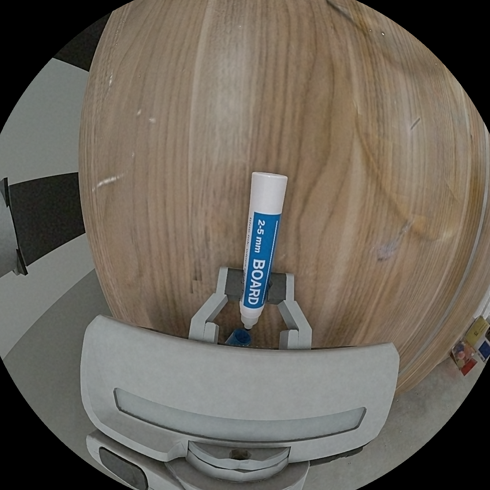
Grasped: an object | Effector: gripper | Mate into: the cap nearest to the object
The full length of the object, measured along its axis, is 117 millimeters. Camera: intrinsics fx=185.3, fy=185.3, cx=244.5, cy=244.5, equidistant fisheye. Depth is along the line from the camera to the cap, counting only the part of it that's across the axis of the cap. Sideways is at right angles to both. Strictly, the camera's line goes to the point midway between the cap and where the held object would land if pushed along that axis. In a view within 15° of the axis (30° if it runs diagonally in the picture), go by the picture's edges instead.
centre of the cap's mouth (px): (242, 336)
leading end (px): (247, 330)
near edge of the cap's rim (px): (238, 341)
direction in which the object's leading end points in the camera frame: [-0.09, 0.90, 0.43]
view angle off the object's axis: 38°
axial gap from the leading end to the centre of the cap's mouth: 11 mm
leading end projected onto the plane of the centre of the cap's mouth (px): (241, 337)

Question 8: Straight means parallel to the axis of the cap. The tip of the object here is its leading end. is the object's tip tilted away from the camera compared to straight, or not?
yes

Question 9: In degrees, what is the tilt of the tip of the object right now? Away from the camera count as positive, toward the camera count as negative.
+14°

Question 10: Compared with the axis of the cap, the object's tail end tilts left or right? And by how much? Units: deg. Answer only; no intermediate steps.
18° left

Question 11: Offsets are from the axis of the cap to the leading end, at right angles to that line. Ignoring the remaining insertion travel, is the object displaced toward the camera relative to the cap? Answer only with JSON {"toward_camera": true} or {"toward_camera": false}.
{"toward_camera": true}

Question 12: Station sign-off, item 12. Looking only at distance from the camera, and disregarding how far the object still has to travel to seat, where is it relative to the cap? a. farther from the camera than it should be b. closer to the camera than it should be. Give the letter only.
b
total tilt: 22°
